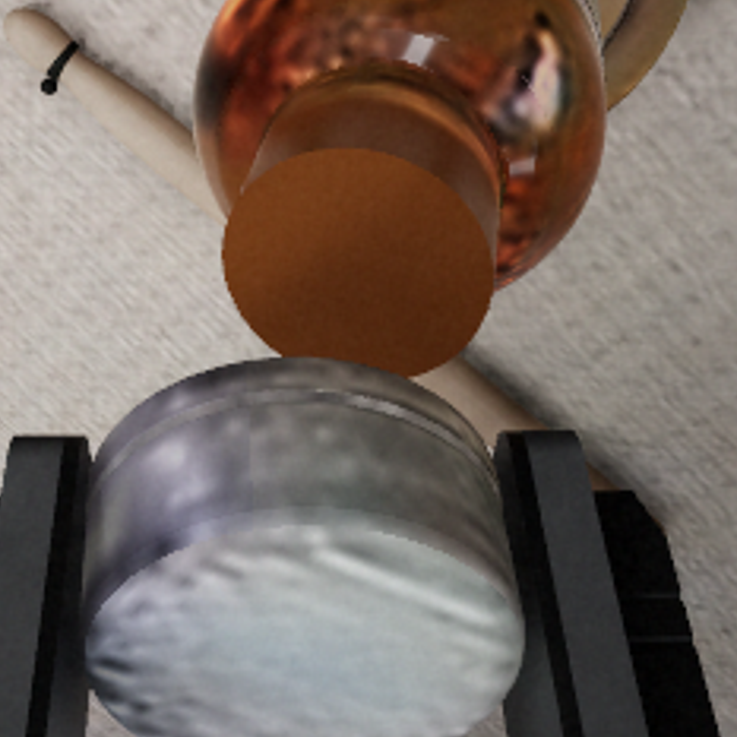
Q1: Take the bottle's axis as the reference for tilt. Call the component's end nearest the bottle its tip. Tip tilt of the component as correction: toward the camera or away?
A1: As correction, the tip should be tilted 5° away from the camera.
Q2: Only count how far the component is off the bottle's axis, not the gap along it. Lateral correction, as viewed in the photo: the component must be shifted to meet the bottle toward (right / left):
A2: Left
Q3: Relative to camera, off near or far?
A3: Far
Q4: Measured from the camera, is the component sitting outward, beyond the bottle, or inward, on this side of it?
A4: Outward
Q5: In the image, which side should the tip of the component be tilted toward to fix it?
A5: Right
